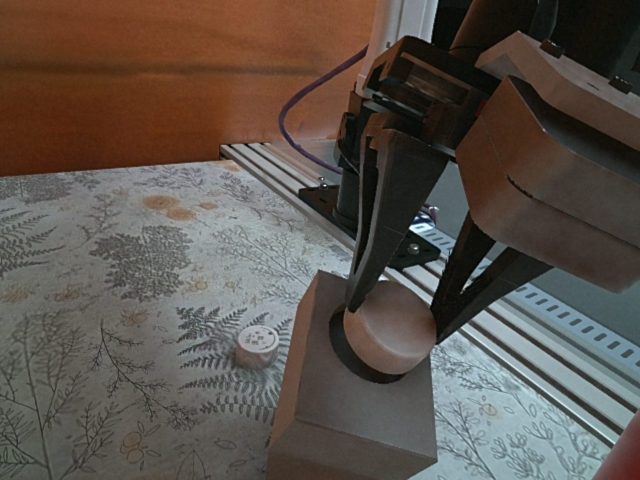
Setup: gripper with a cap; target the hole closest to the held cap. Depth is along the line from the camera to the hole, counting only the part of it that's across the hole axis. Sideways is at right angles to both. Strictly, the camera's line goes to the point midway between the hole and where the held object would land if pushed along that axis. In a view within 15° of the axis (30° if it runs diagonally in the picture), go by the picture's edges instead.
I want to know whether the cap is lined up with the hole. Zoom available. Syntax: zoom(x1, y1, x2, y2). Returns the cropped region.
zoom(280, 250, 460, 430)
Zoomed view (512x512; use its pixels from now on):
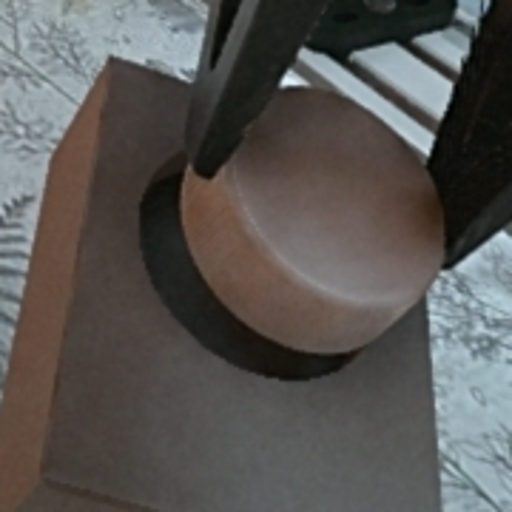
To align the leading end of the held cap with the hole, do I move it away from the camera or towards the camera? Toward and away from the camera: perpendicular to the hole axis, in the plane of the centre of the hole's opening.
towards
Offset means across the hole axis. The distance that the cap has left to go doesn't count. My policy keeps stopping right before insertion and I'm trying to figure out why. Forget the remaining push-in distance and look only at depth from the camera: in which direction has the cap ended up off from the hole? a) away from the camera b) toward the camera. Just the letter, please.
a
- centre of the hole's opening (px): [261, 252]
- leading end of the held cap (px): [293, 233]
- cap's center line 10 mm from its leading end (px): [325, 202]
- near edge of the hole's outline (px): [189, 334]
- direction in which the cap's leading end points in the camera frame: [-0.37, 0.61, 0.70]
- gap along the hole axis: 4.4 mm
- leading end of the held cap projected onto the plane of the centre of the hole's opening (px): [281, 247]
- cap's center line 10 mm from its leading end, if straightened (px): [323, 199]
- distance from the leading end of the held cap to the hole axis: 4.1 mm
